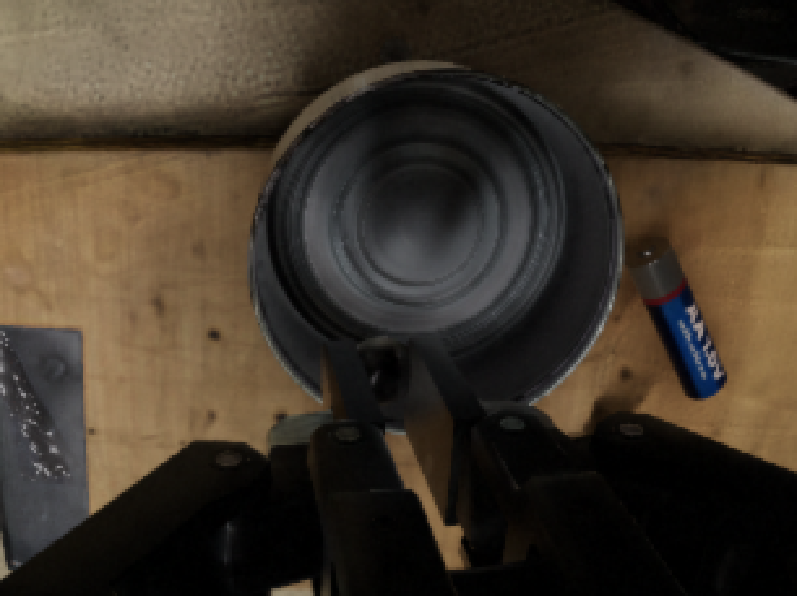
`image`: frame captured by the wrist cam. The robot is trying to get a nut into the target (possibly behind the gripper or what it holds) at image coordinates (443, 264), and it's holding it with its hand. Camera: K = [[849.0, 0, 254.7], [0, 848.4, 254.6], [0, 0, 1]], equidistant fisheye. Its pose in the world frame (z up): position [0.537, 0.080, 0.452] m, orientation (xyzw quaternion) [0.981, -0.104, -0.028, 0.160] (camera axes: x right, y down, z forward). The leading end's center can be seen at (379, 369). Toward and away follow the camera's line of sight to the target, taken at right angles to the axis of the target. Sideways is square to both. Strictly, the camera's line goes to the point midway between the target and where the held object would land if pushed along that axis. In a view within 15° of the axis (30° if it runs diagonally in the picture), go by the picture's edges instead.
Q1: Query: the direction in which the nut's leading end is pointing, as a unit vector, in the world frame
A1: [-0.07, -0.05, -1.00]
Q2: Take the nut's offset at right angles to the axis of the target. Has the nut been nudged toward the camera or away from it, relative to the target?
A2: Away from it
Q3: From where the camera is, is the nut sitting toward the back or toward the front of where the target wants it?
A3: back
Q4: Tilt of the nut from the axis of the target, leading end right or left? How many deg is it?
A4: 4° left
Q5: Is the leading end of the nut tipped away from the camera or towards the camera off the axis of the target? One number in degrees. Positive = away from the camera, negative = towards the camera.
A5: 2
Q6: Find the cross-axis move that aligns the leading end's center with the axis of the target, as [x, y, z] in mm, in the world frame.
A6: [18.6, 12.9, 0.0]
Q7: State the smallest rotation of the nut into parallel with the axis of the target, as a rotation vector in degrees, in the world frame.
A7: [3, -4, 0]
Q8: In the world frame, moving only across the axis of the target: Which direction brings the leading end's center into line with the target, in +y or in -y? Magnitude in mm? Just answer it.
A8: 12.9 mm +y
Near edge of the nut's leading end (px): (366, 338)
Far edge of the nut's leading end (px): (392, 400)
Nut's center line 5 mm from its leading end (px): (383, 379)
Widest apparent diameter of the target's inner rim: 373 px
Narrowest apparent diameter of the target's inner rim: 347 px
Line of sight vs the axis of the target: 22°
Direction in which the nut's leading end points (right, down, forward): [-0.03, -0.25, 0.97]
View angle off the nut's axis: 25°
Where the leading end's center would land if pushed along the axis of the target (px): (370, 333)
